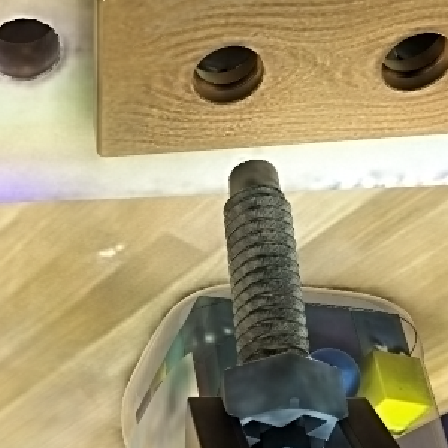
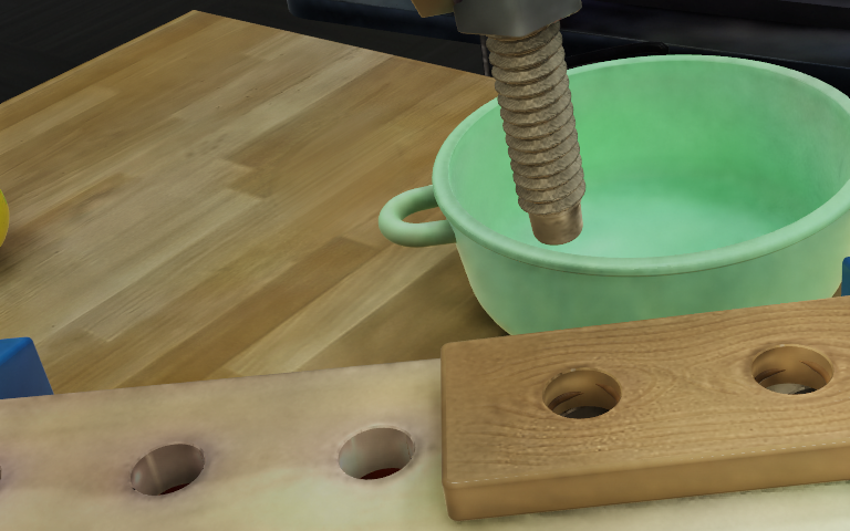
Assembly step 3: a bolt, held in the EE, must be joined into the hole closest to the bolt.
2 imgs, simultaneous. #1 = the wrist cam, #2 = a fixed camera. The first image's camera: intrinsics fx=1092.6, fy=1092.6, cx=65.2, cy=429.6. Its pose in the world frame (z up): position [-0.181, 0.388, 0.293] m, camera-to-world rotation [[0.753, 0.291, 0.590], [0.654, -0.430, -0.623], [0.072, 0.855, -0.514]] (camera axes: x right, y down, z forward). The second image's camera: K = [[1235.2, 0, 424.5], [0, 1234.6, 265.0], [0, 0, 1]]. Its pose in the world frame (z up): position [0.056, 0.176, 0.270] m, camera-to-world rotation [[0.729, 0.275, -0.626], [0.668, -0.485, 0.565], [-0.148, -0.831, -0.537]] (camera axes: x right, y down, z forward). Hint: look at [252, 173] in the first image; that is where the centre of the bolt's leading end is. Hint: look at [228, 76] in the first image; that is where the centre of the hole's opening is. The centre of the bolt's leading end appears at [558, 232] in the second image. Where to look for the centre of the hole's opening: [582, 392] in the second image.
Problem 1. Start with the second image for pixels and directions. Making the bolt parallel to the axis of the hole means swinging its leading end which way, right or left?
Left

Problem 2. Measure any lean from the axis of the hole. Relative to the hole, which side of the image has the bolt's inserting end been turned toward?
Right

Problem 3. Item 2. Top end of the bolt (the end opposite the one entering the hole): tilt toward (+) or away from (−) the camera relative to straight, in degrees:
4°

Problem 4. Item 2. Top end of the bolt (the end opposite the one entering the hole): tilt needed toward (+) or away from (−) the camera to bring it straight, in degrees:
-4°

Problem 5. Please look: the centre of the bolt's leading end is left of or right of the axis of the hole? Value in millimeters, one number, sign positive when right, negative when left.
-1

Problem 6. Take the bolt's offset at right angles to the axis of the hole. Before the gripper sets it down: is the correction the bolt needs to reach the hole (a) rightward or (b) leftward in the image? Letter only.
a

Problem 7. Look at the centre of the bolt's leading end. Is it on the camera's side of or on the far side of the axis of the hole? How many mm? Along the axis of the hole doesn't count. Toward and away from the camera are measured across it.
5 mm to the far side

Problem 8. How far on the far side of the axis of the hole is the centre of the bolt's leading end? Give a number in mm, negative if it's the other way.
5
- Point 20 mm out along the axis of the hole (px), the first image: [245, 151]
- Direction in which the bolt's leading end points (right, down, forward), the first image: [-0.01, -0.89, 0.45]
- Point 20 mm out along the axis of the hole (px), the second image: [572, 300]
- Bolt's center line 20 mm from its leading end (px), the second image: [540, 131]
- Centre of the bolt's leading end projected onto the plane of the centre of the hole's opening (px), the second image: [573, 374]
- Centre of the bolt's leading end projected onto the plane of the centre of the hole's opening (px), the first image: [226, 54]
